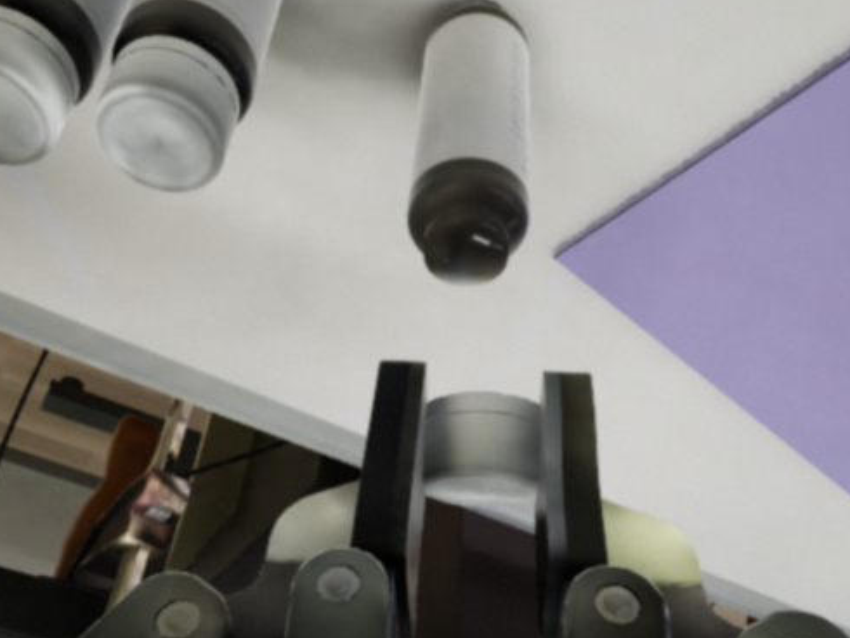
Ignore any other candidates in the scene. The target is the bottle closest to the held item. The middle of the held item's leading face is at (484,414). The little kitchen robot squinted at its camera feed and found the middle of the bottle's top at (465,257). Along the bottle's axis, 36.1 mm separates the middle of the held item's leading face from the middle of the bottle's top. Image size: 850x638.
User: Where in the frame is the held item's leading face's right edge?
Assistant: (549,417)
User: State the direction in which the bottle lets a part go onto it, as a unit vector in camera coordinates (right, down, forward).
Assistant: [0.08, -0.82, 0.56]
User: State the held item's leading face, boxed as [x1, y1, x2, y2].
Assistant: [420, 390, 550, 435]
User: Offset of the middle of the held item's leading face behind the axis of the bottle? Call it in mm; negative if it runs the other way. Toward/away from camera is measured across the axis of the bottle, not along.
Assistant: 0.3
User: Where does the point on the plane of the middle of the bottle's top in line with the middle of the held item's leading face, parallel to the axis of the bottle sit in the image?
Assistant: (489,259)
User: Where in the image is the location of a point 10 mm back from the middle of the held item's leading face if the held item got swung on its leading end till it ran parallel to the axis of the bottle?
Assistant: (483,465)
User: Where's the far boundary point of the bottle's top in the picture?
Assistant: (464,286)
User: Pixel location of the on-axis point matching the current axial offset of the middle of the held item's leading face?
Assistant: (457,412)
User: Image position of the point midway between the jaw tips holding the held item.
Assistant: (484,411)
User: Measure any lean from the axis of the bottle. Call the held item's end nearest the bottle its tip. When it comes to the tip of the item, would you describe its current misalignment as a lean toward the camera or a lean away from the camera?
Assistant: Toward
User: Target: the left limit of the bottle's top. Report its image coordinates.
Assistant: (423,256)
